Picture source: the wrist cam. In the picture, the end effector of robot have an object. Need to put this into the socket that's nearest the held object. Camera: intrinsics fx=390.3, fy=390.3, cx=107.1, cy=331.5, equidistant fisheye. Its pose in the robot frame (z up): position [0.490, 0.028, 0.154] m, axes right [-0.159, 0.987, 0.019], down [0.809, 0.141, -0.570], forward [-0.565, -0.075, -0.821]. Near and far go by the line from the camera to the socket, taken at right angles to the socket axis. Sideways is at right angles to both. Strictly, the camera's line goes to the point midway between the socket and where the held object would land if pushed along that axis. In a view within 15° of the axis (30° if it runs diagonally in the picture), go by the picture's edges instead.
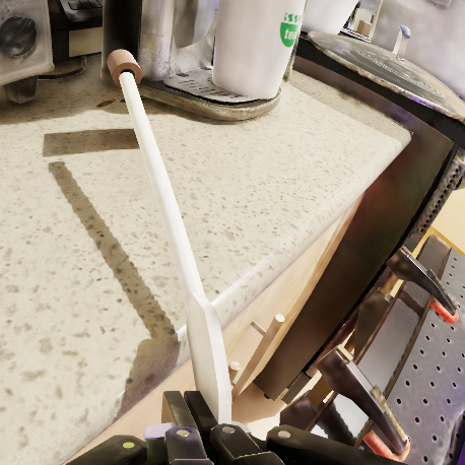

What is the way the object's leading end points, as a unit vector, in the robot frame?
[-0.92, -0.27, 0.28]
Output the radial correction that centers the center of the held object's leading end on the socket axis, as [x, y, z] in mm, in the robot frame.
[-0.7, 2.6, -2.3]
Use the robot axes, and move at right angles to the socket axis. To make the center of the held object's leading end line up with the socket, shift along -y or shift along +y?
+y
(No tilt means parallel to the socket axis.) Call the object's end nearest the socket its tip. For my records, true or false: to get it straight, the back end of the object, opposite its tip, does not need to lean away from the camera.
True
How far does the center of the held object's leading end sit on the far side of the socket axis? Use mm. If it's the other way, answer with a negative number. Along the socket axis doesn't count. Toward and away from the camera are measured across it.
-3.3
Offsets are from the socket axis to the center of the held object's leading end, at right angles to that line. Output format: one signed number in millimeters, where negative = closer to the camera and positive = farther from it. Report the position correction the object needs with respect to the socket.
3.3
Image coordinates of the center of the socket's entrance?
(127, 75)
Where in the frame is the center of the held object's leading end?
(125, 76)
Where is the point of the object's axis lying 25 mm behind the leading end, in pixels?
(131, 97)
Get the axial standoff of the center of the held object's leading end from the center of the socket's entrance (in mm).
10.0
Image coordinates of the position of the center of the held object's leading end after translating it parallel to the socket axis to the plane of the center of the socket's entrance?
(123, 72)
